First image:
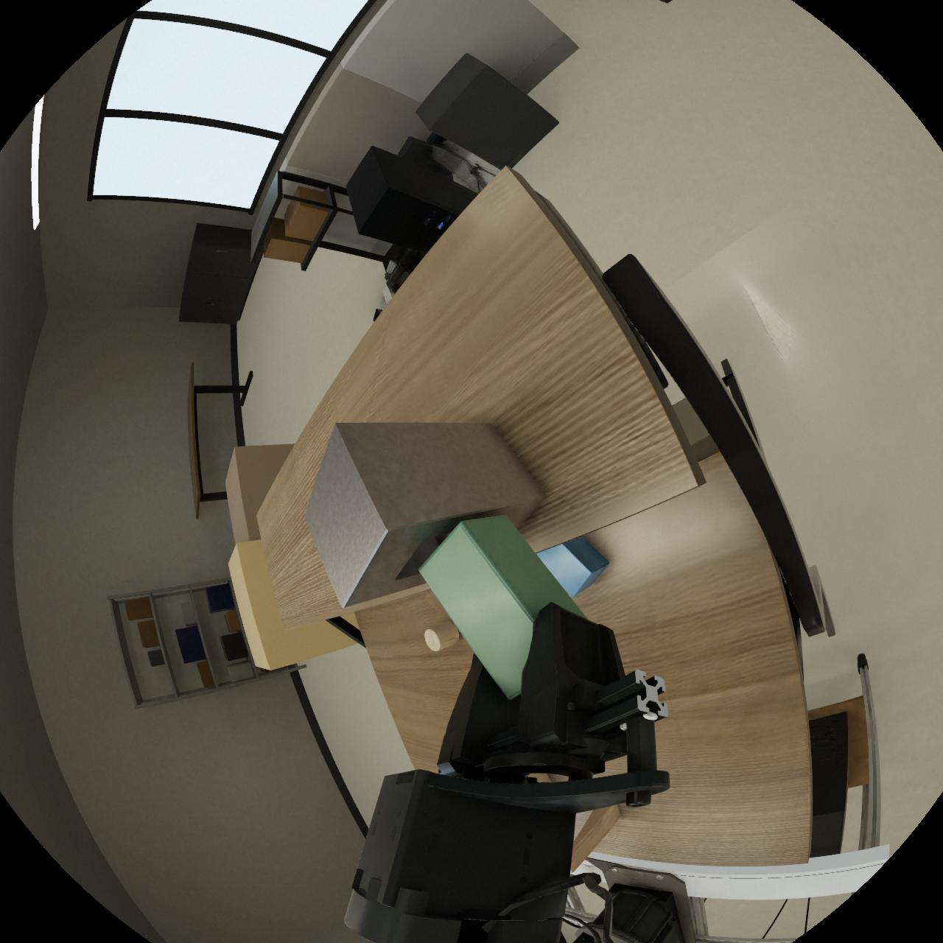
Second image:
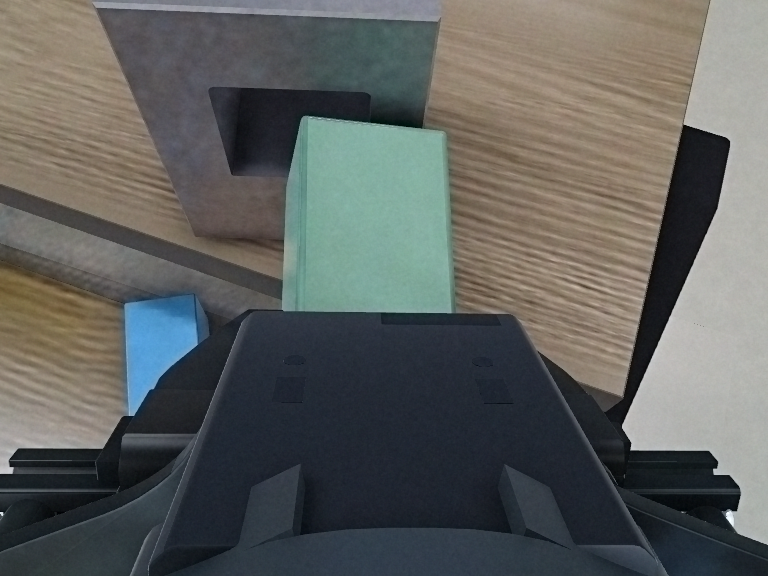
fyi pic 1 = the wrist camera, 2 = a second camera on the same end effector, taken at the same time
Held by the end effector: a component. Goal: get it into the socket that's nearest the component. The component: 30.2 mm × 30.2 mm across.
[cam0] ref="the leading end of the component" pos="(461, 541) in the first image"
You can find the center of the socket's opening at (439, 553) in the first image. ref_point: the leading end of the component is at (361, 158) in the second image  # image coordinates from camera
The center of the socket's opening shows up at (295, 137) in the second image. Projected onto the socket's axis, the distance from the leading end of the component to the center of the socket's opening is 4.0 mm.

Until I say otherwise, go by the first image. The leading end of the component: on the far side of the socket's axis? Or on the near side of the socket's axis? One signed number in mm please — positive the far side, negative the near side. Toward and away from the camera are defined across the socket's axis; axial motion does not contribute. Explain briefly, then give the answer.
The first image: leading end at (461, 541), socket at (439, 553)
The second image: leading end at (361, 158), socket at (295, 137)
Let g be the gap along the axis, d the offset away from the first image's camera, and s the offset to the right in the first image
s ≈ 10.5 mm
In the first image it looks 0.3 mm out along the axis: 0.95 g + 0.32 d - 0.01 s = 0.3
In the second image it looks 14.8 mm across the axis (right is positive): -0.67 d + 0.74 s = 14.8
Solving: g = 4.0 mm, d = -10.5 mm
Final answer: -10.5
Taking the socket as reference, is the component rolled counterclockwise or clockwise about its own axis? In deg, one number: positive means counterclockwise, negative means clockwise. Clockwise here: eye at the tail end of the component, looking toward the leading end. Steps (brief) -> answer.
Across its leading end, its midline runs from (441, 563) to (484, 516)
Matched to the socket, that would run from (445, 562) to (479, 517)
So it's rolled about 11° clockwise
Final answer: -11
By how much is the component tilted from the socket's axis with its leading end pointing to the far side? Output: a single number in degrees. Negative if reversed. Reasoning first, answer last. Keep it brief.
If it were straight, the component would be seen about 71° from end-on
It's seen about 72° from end-on
Its tail end leans 72 - 71 = 1° to the far side, so its leading end points to the near side
Final answer: -1
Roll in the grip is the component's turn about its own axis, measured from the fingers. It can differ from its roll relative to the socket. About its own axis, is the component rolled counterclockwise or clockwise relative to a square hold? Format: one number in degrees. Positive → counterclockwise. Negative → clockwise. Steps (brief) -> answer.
Across its leading end, its midline runs from (441, 563) to (484, 516)
Square in the fingers, that would run from (445, 562) to (480, 517)
So it's rolled about 10° clockwise
Final answer: -10
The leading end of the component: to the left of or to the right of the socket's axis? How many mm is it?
Right, 10.5 mm
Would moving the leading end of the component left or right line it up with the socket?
Left
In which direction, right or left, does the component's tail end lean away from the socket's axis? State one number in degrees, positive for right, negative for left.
4
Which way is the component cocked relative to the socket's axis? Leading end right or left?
Left
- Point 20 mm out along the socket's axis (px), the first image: (462, 593)
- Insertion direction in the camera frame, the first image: [-0.51, -0.74, 0.44]
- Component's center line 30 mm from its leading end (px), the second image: (362, 286)
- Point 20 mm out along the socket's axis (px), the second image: (288, 217)
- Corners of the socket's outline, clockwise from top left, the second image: (206, 86), (371, 92), (368, 180), (231, 175)
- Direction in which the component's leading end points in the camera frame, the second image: [-0.02, -0.94, 0.35]
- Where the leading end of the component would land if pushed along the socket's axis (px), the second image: (362, 143)
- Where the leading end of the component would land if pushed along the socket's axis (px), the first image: (456, 533)
